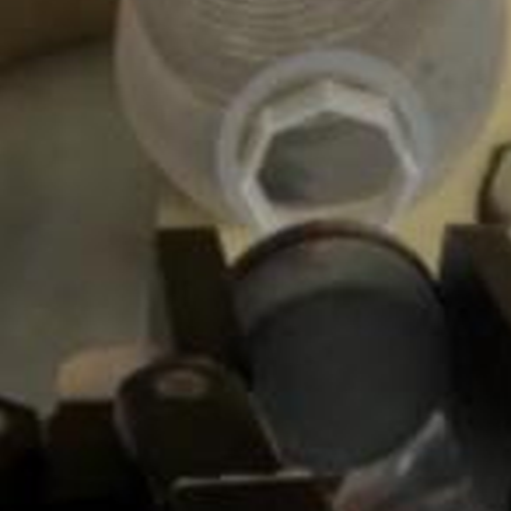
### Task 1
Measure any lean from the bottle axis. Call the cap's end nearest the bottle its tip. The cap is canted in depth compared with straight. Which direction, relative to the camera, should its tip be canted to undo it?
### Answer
Toward the camera
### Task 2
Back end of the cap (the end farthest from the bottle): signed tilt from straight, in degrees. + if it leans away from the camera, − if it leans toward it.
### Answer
-4°
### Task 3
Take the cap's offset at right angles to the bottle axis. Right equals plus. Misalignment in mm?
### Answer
-4.0 mm
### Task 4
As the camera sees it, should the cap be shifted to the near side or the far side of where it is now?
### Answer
the near side
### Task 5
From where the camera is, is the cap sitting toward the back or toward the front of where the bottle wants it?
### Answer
back
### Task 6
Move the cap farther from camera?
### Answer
No
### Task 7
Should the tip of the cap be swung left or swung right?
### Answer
It should be swung right.
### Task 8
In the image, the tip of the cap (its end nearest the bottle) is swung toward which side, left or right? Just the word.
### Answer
left
